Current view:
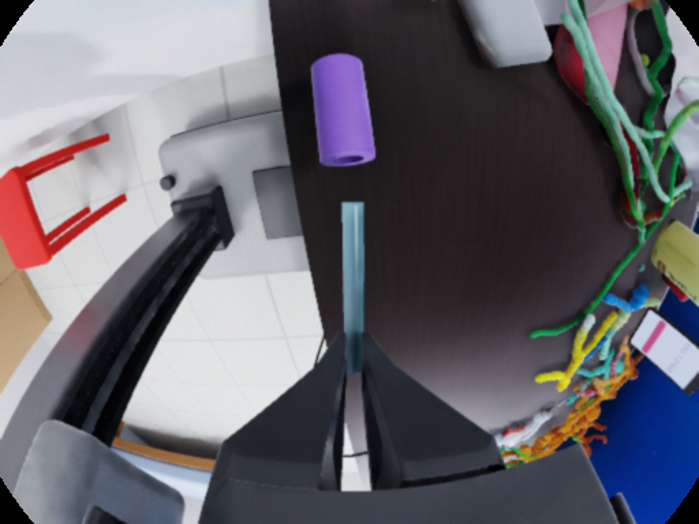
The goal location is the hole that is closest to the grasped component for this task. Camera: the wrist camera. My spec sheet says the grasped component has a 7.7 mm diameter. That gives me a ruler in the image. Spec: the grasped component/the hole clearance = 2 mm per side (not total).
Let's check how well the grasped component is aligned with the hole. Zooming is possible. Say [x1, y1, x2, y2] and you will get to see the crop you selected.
[270, 110, 450, 290]
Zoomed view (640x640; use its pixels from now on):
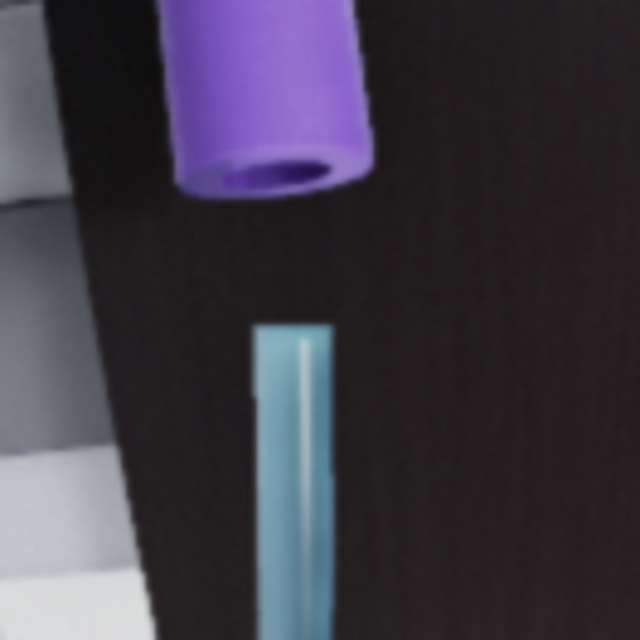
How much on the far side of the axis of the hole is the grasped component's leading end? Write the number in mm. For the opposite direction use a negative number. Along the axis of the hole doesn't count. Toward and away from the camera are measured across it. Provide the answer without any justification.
0.5
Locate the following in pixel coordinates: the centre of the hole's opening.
[275, 175]
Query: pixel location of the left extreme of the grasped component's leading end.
[255, 327]
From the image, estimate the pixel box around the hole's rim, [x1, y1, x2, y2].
[219, 160, 331, 189]
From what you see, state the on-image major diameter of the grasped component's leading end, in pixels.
75 px
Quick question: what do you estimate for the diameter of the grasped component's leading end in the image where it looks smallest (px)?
1 px
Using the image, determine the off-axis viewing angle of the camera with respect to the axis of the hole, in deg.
77 degrees
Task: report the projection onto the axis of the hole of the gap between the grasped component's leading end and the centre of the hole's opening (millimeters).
15.7 mm
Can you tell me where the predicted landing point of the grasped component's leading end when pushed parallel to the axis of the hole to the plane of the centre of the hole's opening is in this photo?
[276, 176]
